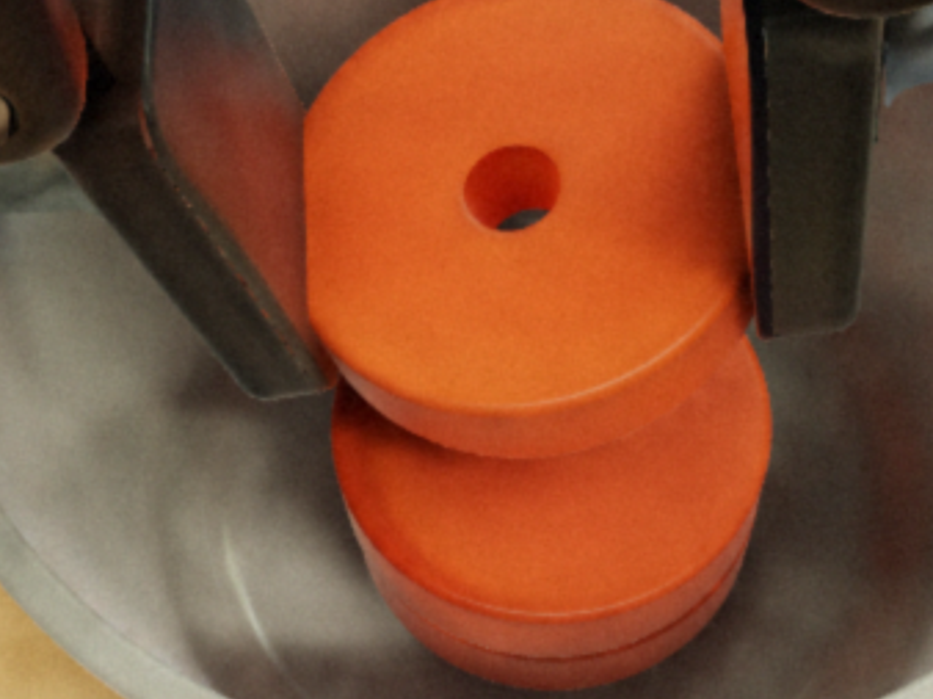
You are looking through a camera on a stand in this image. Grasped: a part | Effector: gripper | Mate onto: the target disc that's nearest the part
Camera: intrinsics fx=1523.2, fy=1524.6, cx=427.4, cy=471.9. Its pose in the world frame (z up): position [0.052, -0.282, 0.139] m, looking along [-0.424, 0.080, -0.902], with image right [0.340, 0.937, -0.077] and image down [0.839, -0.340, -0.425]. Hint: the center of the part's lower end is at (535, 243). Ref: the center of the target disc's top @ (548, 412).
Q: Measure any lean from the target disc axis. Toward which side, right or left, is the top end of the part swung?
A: left
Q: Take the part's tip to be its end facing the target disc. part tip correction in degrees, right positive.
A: -8.1
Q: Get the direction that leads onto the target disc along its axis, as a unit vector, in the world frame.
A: [0.00, 0.00, -1.00]
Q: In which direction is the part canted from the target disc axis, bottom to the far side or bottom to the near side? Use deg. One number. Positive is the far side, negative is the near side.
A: 5.1
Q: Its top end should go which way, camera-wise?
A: Away from the camera.
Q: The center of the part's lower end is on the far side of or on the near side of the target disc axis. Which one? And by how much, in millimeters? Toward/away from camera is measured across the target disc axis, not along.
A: far side, 9 mm
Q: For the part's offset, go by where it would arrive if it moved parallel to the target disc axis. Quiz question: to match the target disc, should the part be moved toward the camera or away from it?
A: Toward it
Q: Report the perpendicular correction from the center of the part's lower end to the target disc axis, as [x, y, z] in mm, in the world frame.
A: [8.9, -2.5, 0.0]
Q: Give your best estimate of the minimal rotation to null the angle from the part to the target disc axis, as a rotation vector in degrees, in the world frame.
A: [-9, -2, 0]
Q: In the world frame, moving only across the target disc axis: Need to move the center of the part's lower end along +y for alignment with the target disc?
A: no
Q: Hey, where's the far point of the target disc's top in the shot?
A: (545, 225)
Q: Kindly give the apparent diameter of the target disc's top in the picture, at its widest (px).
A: 443 px
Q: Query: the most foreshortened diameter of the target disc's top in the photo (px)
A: 394 px
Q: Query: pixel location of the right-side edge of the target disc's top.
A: (774, 407)
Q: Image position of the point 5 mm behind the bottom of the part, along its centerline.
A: (526, 213)
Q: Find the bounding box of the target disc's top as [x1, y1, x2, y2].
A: [329, 226, 772, 621]
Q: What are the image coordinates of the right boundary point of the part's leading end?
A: (774, 220)
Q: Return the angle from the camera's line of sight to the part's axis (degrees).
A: 29.7°
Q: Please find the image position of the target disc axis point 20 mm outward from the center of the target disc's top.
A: (547, 286)
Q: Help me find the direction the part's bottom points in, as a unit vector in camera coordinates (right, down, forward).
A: [0.22, 0.34, 0.92]
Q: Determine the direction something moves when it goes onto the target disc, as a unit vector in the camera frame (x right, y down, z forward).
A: [0.08, 0.42, 0.90]
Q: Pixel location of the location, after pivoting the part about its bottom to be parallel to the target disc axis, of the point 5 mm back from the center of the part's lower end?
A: (535, 207)
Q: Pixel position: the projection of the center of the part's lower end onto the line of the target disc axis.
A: (547, 342)
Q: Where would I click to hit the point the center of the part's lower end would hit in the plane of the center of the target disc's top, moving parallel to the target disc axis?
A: (537, 319)
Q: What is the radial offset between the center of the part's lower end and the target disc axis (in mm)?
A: 9 mm
